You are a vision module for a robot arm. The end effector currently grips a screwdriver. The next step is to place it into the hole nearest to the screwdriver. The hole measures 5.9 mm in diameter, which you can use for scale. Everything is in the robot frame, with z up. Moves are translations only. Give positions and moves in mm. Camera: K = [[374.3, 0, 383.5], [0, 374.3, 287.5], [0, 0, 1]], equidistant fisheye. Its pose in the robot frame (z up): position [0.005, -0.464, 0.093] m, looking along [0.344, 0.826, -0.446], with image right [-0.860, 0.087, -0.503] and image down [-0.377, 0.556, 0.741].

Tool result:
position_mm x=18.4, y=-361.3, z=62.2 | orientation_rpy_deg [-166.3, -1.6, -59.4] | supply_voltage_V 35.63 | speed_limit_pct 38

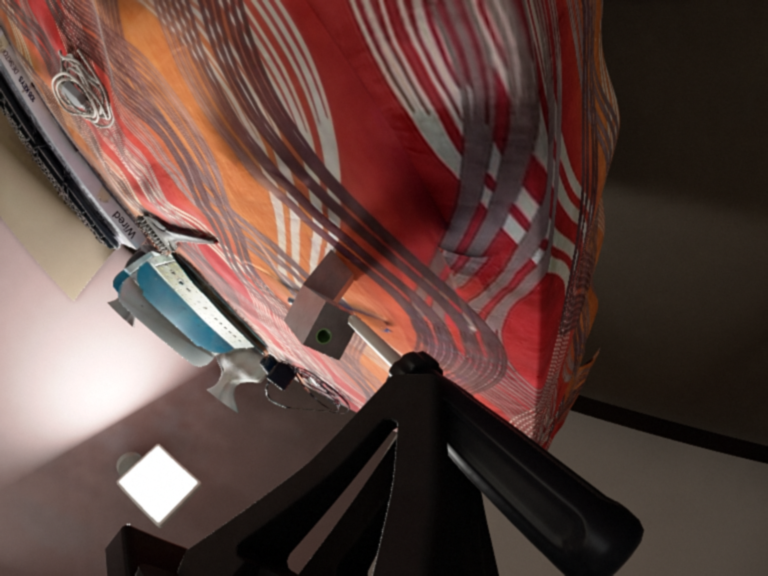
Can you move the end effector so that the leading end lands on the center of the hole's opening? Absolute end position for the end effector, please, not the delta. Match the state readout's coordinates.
x=28.9, y=-349.0, z=70.9

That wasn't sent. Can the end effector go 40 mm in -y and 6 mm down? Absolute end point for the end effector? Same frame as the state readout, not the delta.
x=18.4, y=-401.3, z=56.2
